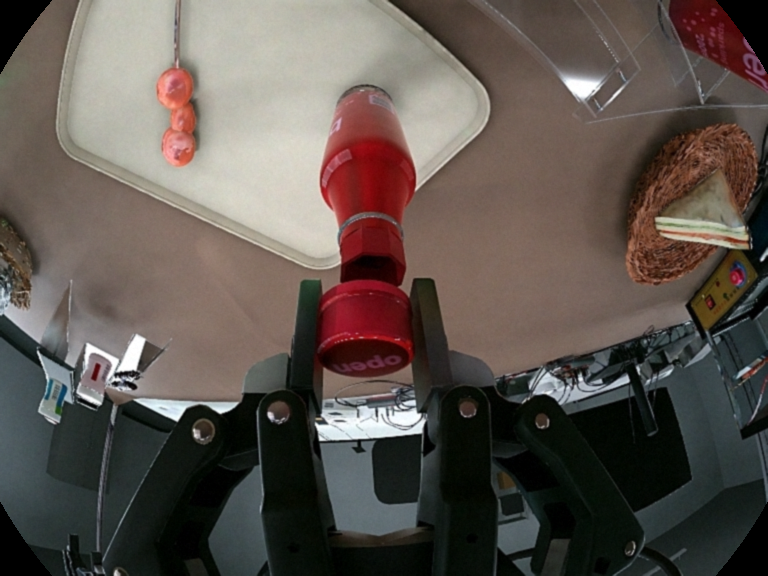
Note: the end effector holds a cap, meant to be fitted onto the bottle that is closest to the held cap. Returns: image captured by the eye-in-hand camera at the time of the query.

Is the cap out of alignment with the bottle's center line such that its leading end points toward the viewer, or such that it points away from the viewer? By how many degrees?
1.3 deg away
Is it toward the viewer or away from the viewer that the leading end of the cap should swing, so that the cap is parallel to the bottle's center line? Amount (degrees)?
1.3 deg toward
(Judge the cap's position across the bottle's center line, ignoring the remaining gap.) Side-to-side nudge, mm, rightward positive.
3 mm
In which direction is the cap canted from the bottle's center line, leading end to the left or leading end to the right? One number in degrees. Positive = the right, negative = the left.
0.5
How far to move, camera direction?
2 mm away from the camera.
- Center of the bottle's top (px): [372, 275]
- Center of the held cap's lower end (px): [364, 310]
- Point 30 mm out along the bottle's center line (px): [376, 353]
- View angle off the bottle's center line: 49.1 deg
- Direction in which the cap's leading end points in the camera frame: [-0.05, -0.77, 0.64]
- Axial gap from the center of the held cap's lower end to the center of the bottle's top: 16 mm
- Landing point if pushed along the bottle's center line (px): [363, 271]
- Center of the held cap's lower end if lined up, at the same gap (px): [374, 314]
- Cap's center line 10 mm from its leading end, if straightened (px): [365, 338]
